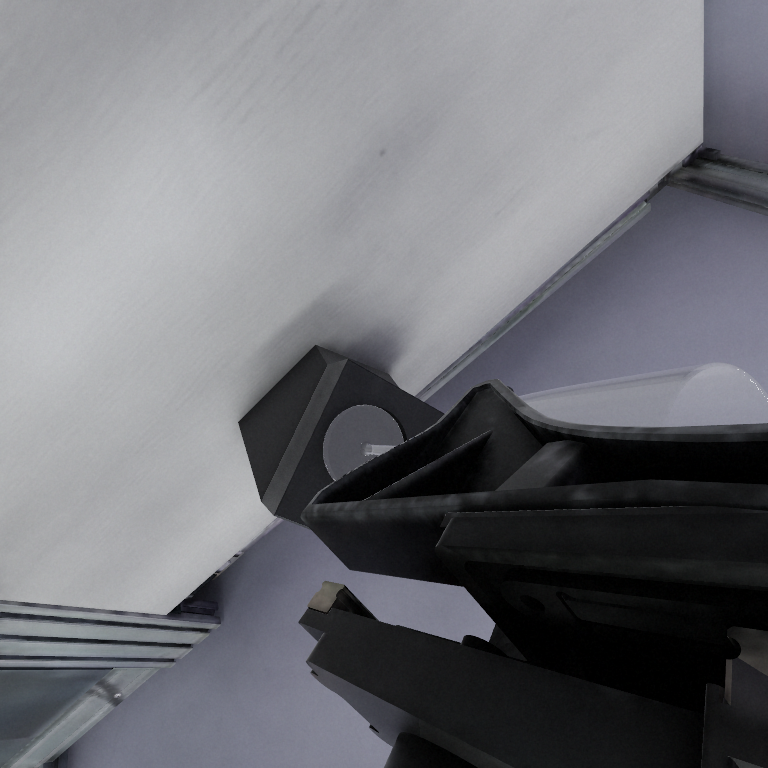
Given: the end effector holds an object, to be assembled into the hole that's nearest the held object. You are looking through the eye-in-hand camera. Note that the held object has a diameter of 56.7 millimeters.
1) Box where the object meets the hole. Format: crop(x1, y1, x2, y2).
crop(260, 370, 440, 550)
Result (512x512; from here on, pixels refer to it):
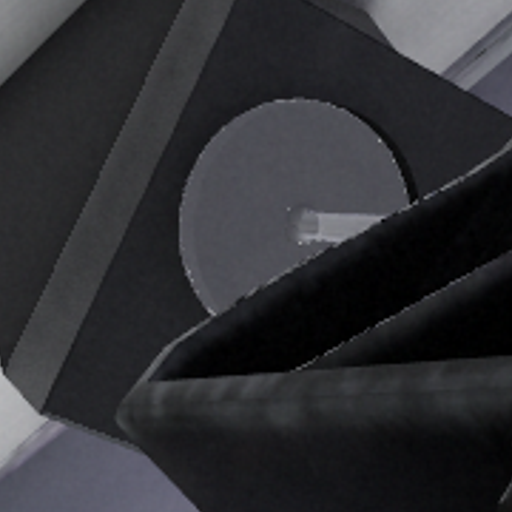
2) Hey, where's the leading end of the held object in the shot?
(297, 223)
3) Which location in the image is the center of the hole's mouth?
(312, 224)
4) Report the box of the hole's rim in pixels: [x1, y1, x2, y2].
[193, 101, 420, 349]
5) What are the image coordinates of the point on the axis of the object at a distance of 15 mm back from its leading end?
(324, 226)
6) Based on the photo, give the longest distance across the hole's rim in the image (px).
250
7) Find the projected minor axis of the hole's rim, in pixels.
224
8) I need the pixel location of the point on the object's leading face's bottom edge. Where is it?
(272, 349)
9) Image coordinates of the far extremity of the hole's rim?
(417, 247)
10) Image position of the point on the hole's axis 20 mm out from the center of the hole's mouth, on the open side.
(349, 232)
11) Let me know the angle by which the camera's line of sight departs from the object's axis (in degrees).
23
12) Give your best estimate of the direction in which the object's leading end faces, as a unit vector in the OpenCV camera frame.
[-0.43, 0.10, 0.90]
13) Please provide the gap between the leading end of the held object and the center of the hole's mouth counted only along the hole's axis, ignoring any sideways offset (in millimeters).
4
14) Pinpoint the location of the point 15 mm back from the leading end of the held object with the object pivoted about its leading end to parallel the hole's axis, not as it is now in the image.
(325, 229)
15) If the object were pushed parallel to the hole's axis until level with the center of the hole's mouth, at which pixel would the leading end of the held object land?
(291, 222)
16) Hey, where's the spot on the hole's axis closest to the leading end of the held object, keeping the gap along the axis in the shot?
(318, 226)
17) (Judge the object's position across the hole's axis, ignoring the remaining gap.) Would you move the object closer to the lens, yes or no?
No
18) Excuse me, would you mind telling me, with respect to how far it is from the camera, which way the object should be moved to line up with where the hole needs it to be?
Farther from the camera
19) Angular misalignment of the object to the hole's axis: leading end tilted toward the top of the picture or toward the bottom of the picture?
Down
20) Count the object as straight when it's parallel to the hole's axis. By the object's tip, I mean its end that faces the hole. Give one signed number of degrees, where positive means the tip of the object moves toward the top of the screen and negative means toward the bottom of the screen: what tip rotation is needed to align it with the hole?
3
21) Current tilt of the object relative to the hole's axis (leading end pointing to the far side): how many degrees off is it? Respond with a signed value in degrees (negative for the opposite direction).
+1
